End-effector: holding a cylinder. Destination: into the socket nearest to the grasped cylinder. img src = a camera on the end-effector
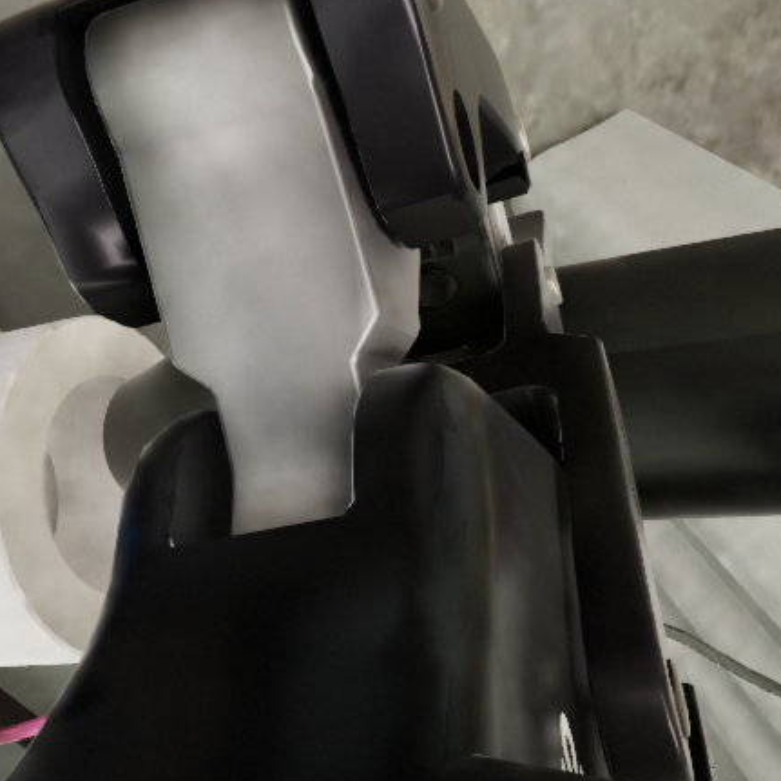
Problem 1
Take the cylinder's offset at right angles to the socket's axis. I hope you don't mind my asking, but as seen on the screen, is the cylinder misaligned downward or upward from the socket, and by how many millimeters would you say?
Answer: Upward, 7.7 mm
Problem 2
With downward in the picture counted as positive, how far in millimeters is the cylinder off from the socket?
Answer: -7.7 mm
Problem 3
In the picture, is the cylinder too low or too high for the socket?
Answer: It's too high in the picture.
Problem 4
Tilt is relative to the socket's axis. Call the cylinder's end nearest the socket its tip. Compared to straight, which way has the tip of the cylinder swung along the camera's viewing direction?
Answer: Away from the camera
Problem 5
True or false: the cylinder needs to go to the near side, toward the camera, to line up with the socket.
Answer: True
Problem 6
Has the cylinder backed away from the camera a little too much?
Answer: Yes
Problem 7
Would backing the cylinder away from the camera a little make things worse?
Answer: Yes
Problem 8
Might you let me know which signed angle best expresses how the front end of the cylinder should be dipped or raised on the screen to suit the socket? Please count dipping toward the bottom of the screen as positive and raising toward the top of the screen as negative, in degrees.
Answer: +2°
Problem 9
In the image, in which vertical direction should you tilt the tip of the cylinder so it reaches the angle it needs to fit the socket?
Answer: Down
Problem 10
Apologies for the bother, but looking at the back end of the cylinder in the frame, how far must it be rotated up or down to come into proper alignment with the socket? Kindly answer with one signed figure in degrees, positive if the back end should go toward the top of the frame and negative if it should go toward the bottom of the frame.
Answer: +2°
